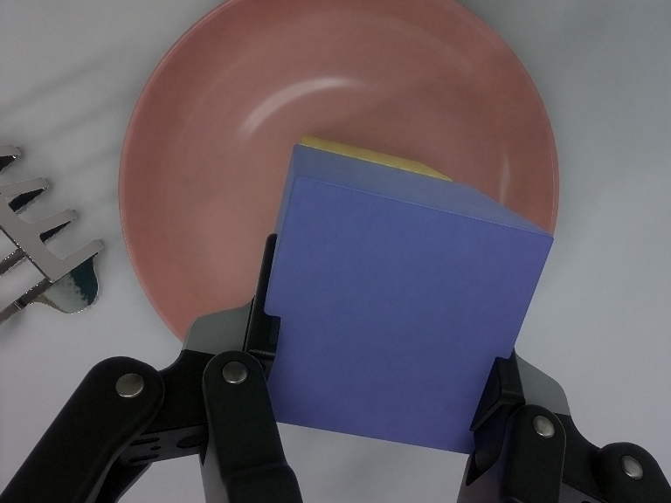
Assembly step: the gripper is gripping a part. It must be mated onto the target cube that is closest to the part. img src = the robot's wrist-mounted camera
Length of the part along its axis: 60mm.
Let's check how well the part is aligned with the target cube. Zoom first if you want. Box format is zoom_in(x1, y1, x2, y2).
zoom_in(250, 110, 590, 450)
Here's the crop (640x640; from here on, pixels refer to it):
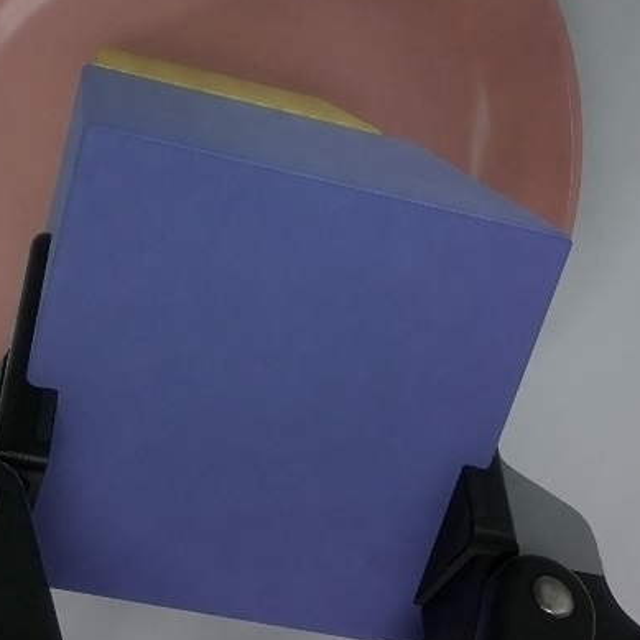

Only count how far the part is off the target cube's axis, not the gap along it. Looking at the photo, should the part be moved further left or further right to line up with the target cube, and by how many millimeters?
Further right, 1 mm

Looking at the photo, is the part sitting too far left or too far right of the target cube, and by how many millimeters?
Too far left, 1 mm

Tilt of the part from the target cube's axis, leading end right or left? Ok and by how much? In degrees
Left, 2°

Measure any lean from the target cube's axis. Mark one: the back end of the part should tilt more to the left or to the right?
left

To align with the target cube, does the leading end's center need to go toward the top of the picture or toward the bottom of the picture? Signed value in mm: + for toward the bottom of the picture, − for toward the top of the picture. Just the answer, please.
3

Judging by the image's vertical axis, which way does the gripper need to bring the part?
Down

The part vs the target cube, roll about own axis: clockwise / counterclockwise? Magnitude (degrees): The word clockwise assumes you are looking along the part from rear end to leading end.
Clockwise, 1°

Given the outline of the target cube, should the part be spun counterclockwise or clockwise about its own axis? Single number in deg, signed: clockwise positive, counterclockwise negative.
-1

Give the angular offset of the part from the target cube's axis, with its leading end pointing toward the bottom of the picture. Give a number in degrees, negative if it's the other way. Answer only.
-2

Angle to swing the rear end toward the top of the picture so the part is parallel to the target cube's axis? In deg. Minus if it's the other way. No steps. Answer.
2
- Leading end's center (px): [210, 265]
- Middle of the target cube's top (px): [204, 243]
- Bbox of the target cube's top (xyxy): [29, 61, 386, 408]
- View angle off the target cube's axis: 15°
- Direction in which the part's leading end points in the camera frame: [-0.07, -0.30, 0.95]

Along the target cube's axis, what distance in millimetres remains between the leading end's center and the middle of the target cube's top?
Can't tell exactly from nearly end-on: about 19 to 41 mm. A look from the side would settle it.
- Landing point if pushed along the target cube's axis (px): [197, 231]
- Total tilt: 3°
